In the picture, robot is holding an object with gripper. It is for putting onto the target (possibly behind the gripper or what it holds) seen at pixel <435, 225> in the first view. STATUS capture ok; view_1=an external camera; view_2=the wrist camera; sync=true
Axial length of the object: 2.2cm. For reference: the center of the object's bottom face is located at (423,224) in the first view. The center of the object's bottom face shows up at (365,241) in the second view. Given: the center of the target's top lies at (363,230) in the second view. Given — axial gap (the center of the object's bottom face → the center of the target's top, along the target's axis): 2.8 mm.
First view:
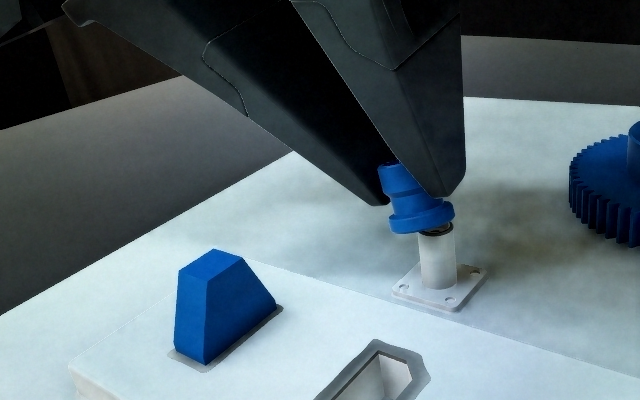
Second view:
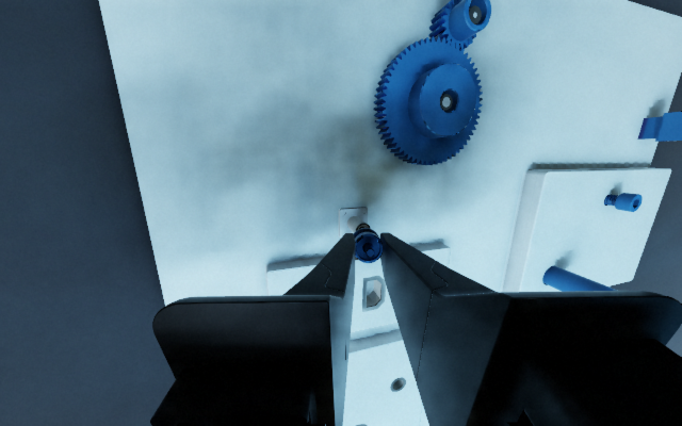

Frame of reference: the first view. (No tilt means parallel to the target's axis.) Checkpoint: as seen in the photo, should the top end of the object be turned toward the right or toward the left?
right
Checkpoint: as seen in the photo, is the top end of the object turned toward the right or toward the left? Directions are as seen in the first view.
left
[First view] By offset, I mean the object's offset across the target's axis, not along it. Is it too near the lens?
Yes
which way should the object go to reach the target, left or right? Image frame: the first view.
right
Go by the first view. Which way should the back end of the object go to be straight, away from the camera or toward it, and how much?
Toward the camera, 17 degrees.
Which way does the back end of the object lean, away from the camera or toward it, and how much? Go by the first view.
Away from the camera, 17 degrees.
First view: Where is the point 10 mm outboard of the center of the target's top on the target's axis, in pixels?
(431,186)
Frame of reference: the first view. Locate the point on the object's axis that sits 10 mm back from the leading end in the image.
(412,181)
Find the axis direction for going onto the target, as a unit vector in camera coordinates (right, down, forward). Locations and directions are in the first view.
[0.15, 0.89, 0.42]
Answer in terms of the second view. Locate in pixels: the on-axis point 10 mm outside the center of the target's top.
(371,237)
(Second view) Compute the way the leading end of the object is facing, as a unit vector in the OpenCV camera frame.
[0.01, -0.09, 1.00]
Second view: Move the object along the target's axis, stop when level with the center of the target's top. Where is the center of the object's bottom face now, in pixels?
(363,239)
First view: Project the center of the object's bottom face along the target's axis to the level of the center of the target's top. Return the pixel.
(424,235)
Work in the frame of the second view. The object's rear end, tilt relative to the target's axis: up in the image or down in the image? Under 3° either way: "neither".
up
